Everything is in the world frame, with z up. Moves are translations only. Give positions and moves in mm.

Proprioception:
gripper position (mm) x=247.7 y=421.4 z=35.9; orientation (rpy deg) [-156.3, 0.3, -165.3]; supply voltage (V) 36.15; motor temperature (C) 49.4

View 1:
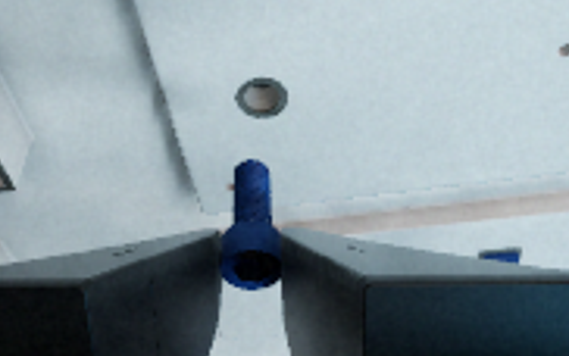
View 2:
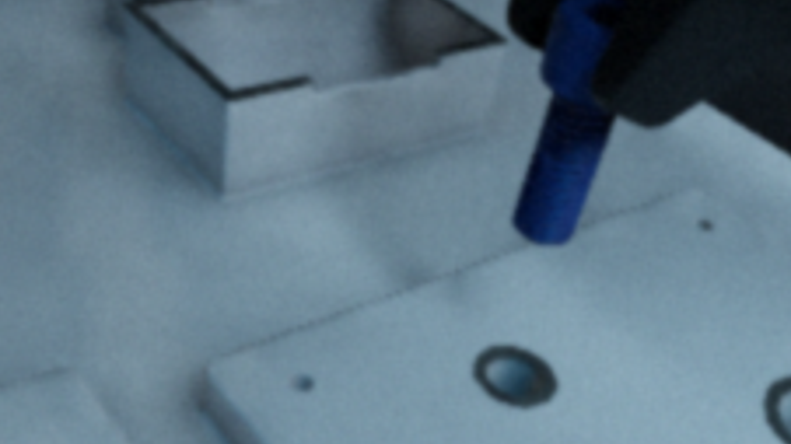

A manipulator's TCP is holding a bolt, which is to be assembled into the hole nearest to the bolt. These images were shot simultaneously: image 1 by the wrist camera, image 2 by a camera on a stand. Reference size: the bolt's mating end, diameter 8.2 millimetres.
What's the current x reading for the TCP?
247.7
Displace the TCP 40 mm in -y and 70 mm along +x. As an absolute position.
x=317.7 y=381.4 z=35.9
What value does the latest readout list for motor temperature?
49.4 C
